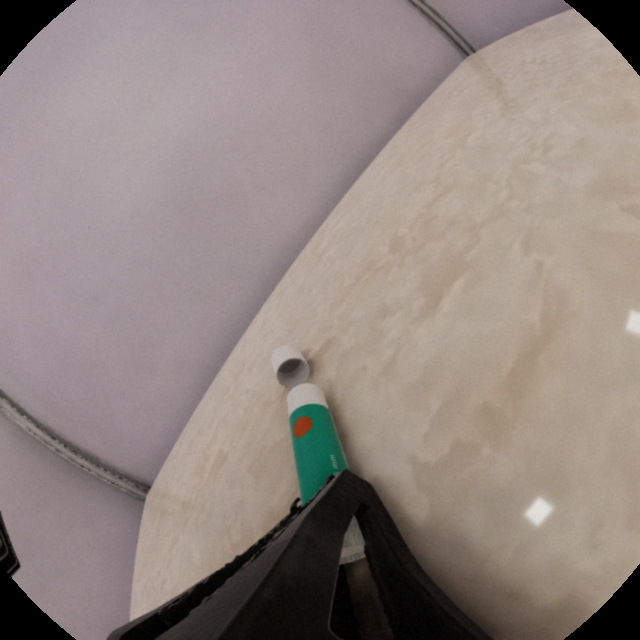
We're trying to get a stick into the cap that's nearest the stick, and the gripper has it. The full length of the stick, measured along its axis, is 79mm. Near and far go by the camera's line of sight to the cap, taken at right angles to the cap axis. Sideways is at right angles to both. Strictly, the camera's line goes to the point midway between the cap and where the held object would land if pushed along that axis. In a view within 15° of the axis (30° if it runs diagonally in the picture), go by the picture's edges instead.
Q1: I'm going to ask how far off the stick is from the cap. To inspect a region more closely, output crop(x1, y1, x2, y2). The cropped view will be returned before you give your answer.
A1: crop(250, 310, 430, 490)
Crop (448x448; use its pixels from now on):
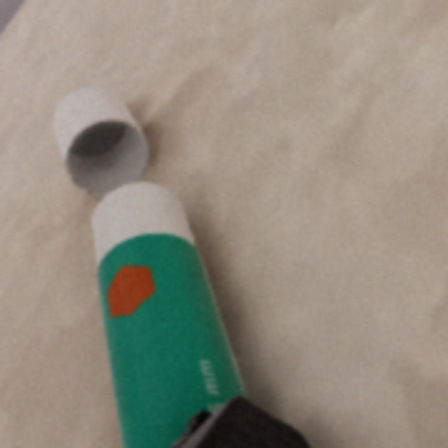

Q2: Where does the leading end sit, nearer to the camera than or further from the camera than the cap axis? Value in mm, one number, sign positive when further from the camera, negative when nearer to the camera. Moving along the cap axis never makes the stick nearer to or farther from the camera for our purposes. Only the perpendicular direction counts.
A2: 1.8

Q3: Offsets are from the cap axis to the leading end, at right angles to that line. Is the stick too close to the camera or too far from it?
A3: Too far

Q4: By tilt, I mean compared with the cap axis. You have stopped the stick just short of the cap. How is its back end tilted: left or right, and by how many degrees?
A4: Left, 9°

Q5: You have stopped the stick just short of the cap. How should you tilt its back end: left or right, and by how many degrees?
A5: Right, 9°

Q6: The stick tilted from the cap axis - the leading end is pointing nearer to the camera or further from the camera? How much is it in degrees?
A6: 5° nearer

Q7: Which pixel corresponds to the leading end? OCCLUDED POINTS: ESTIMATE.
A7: [137, 217]

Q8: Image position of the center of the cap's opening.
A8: [108, 158]

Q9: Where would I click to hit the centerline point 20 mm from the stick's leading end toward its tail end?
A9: [153, 289]

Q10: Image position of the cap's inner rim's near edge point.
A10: [91, 125]

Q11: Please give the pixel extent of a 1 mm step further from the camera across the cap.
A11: 3.9

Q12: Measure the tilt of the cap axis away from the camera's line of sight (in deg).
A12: 29

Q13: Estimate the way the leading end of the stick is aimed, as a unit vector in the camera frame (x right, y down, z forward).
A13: [-0.18, -0.39, 0.90]

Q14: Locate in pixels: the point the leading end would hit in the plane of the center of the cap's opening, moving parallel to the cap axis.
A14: [111, 164]
